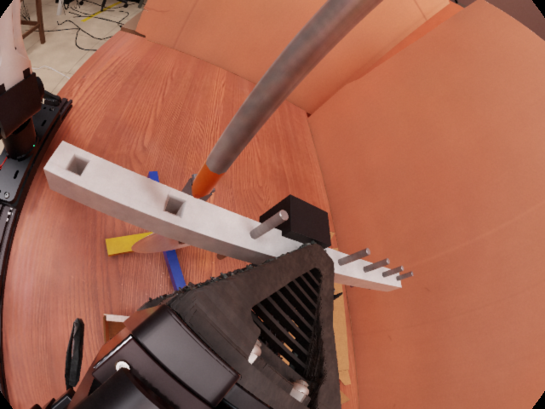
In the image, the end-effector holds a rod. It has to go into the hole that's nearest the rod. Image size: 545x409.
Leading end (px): [196, 194]
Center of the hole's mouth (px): [174, 205]
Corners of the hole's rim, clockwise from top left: [169, 195], [184, 201], [180, 216], [164, 210]
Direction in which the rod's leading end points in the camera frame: [-0.57, 0.45, 0.69]
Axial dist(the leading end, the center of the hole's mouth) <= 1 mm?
No
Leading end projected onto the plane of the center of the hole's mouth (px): [176, 224]
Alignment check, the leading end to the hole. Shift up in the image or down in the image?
Up
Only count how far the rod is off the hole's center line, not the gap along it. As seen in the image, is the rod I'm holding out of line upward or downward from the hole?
downward
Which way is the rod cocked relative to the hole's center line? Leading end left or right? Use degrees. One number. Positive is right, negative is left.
+1
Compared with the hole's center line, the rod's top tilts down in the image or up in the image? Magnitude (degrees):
Up, 1°
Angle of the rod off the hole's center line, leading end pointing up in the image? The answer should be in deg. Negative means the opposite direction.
-1
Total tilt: 2°
